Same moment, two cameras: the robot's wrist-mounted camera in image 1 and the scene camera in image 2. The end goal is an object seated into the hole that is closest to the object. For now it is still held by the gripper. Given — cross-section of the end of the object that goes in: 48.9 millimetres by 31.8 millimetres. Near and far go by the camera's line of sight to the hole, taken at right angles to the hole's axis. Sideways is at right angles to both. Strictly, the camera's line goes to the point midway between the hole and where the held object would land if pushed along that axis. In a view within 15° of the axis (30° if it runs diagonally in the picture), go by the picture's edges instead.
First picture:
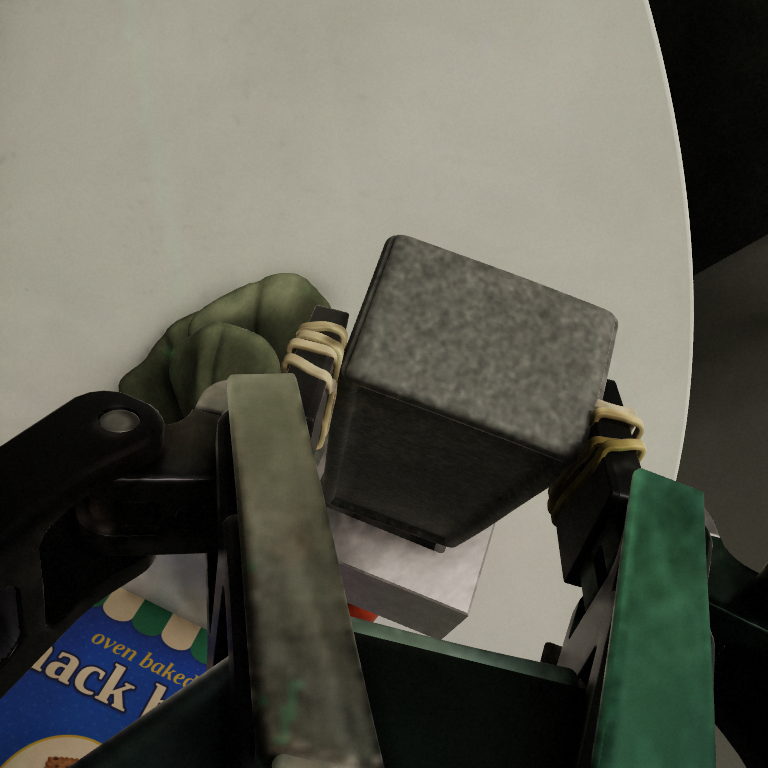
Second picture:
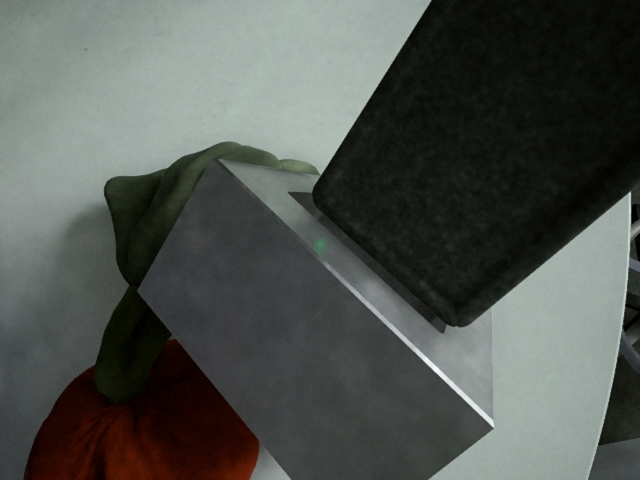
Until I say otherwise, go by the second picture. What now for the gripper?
Tilt the object's back end 10.1° farther from the camera, pivoting on its leading end. Turn it 2.1° clockwise, as seen from its back end. Move the object 3.3 mm left. Then slide it straight in.

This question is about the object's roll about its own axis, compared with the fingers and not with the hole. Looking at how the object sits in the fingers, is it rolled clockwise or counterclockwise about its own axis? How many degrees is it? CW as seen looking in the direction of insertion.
Clockwise, 6.9°
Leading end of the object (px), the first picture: [400, 482]
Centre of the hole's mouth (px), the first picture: [389, 482]
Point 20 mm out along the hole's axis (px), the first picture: [399, 459]
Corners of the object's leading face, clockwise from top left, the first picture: [354, 419], [475, 463], [448, 548], [322, 502]
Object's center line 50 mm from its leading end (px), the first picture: [422, 445]
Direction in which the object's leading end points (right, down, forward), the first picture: [-0.10, 0.34, 0.94]
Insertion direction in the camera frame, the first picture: [-0.15, 0.49, 0.86]
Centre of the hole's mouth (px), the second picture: [377, 249]
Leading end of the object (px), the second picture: [395, 246]
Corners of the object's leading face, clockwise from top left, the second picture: [307, 202], [357, 187], [470, 284], [450, 332]
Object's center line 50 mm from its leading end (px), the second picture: [542, 76]
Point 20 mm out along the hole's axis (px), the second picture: [425, 192]
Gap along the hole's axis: 3.9 mm
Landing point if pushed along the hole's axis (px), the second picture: [386, 257]
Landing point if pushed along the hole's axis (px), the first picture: [398, 486]

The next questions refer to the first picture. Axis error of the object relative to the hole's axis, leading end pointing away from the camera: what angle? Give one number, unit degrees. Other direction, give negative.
+10.0
